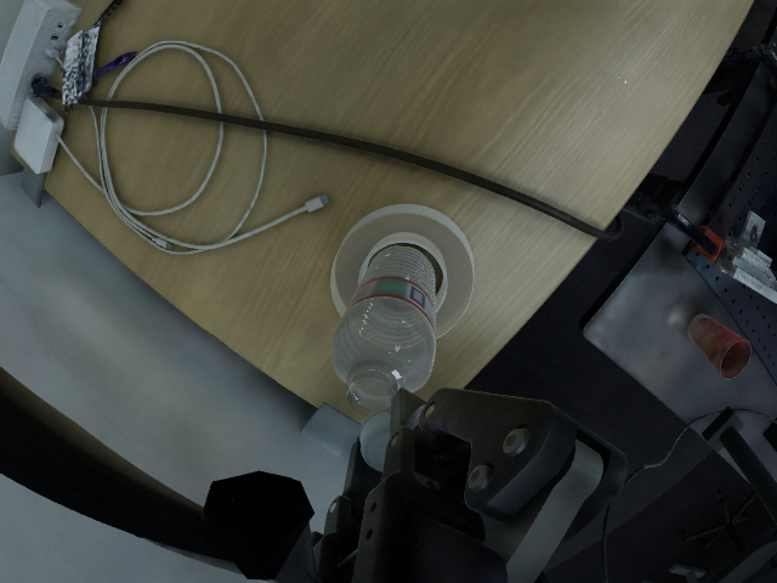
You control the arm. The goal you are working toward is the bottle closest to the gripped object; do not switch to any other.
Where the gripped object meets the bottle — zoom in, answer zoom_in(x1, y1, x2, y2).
zoom_in(330, 350, 480, 500)
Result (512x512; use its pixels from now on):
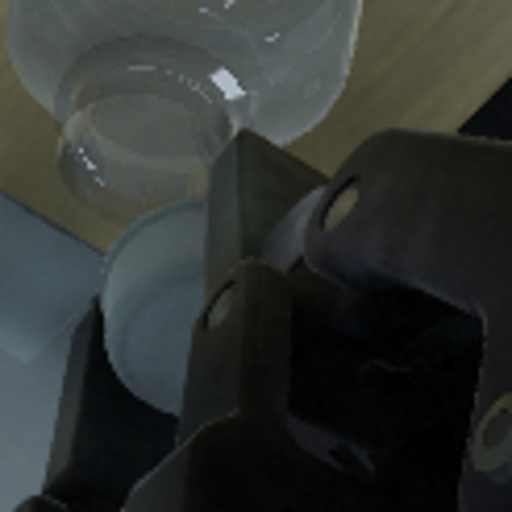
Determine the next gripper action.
Tilt the gripped object's rear end 7° left and 8° away from the camera, pivoting on its leading end. Shift the gripped object 0.0128 m left and 0.0034 m away from the camera. Then slide it straight on.
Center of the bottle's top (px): (141, 166)
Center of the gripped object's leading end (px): (213, 288)
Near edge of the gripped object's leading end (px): (233, 194)
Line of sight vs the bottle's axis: 38°
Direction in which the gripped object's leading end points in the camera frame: [-0.03, -0.25, 0.97]
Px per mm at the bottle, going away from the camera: 5.3
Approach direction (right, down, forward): [0.11, -0.36, 0.93]
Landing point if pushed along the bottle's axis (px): (232, 164)
